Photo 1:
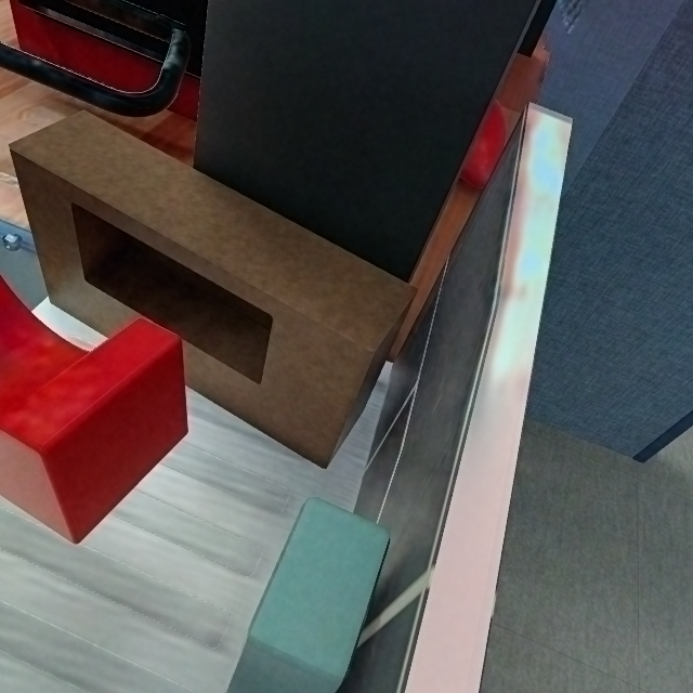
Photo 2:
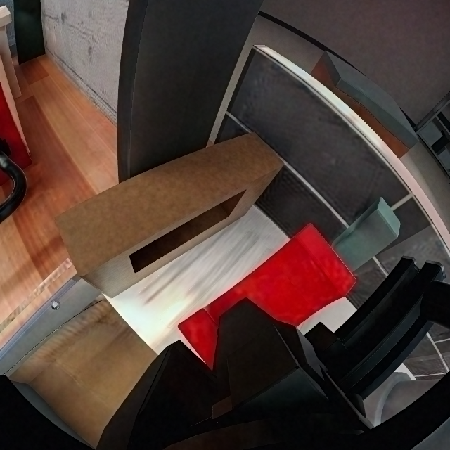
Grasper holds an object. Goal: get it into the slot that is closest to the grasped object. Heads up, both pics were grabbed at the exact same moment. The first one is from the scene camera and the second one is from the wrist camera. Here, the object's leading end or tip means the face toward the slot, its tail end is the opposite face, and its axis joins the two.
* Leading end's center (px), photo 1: [69, 325]
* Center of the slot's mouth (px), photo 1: [169, 296]
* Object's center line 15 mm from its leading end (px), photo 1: [6, 367]
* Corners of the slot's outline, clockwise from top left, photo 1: [69, 200], [273, 316], [260, 385], [84, 281]
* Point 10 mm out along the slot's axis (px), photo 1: [143, 318]
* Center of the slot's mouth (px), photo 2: [189, 231]
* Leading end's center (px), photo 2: [244, 277]
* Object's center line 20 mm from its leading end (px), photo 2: [276, 317]
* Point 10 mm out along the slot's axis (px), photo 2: [202, 248]
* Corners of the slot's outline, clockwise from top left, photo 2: [128, 255], [247, 188], [228, 216], [134, 273]
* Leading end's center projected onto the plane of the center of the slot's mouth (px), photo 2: [196, 214]
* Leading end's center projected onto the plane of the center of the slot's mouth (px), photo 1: [168, 249]
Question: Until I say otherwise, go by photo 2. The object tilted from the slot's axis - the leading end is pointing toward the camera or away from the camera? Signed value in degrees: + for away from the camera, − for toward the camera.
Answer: +4.3
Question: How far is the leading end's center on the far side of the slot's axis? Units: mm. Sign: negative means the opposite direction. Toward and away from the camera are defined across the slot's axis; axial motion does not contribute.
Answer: -15
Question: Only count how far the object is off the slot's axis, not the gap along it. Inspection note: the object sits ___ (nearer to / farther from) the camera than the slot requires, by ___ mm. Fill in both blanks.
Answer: Nearer to, 15 mm
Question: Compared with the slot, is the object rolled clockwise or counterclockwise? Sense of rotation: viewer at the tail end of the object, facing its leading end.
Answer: Counterclockwise
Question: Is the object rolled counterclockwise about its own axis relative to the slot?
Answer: Yes
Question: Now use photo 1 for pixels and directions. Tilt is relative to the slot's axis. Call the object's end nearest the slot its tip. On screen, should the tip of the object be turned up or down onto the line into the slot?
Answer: up
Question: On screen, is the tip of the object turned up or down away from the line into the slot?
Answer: down
